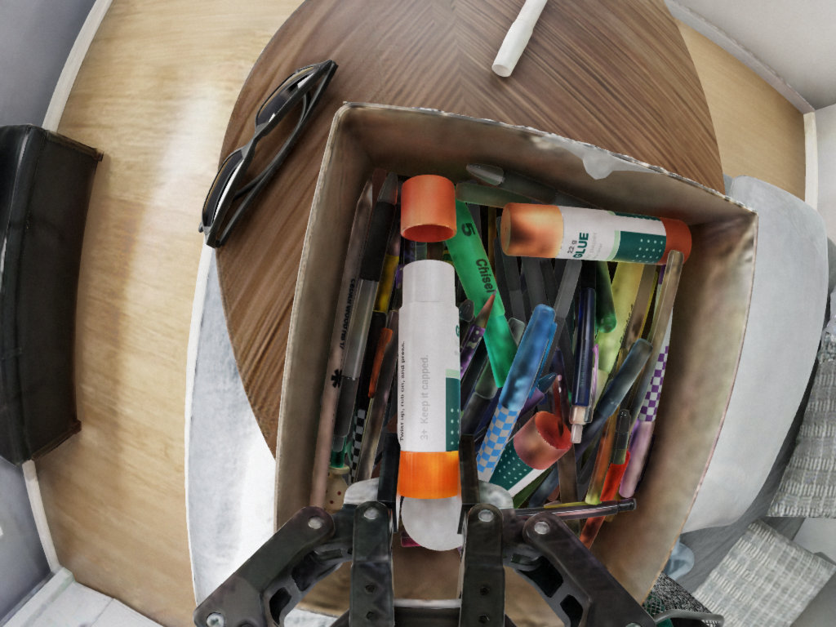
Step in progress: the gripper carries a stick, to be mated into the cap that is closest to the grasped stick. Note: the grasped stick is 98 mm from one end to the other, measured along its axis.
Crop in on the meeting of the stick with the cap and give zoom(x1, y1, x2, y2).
zoom(270, 190, 540, 460)
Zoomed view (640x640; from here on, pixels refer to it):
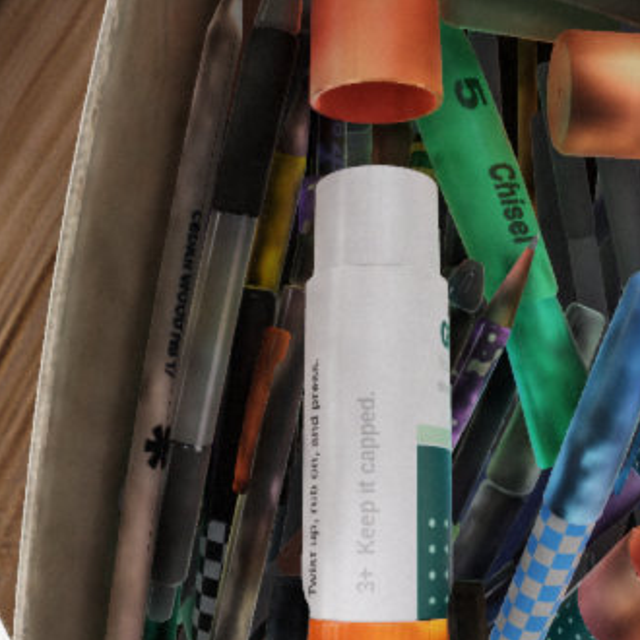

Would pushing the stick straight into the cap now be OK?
No. Swing the stick's rear end 8 deg to the far side, pivoting on its leading end. Then guide it straight in.
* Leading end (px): [376, 190]
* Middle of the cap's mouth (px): [376, 103]
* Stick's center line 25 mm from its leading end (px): [377, 315]
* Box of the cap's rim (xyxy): [316, 81, 437, 122]
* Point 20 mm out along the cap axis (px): [377, 201]
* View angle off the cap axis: 70 deg
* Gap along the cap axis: 17.9 mm
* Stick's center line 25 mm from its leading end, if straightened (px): [377, 319]
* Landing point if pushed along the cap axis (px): [375, 102]
